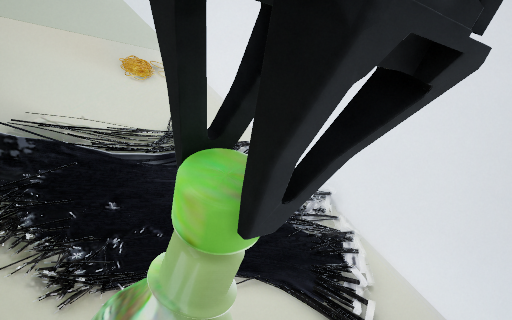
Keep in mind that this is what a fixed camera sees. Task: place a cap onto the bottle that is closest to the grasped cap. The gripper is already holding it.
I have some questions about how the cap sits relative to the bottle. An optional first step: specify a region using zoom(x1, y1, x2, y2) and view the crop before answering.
zoom(160, 150, 310, 300)
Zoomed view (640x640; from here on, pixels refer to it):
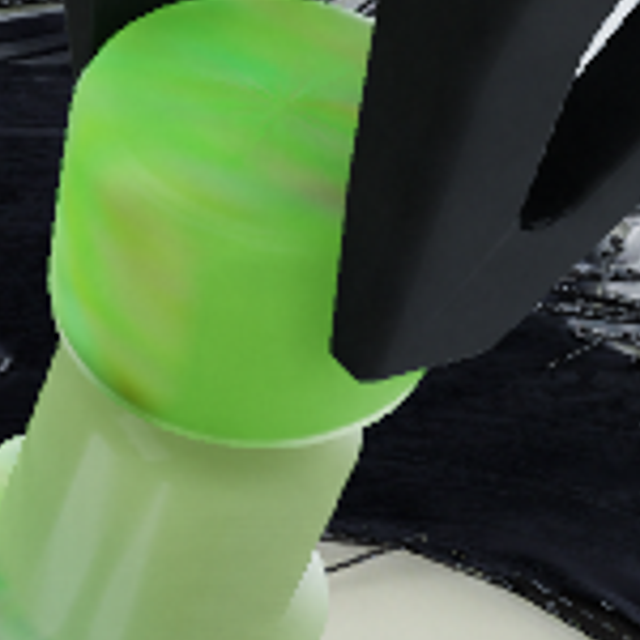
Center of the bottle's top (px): (212, 391)
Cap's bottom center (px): (247, 299)
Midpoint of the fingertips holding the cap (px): (271, 227)
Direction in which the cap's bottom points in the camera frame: [-0.17, 0.79, 0.58]
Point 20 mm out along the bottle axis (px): (301, 176)
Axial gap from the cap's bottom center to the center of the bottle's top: 6.3 mm
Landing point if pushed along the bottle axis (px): (221, 363)
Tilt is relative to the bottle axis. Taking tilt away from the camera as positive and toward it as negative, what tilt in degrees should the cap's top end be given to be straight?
+12°
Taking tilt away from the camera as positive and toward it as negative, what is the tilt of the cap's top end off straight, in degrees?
-12°
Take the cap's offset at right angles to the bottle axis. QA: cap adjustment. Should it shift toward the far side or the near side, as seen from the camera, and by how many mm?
Near side, 3.8 mm
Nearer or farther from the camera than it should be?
farther
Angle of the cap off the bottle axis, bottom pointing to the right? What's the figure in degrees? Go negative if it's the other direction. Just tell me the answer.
+9
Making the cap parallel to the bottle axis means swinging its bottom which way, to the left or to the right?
Left
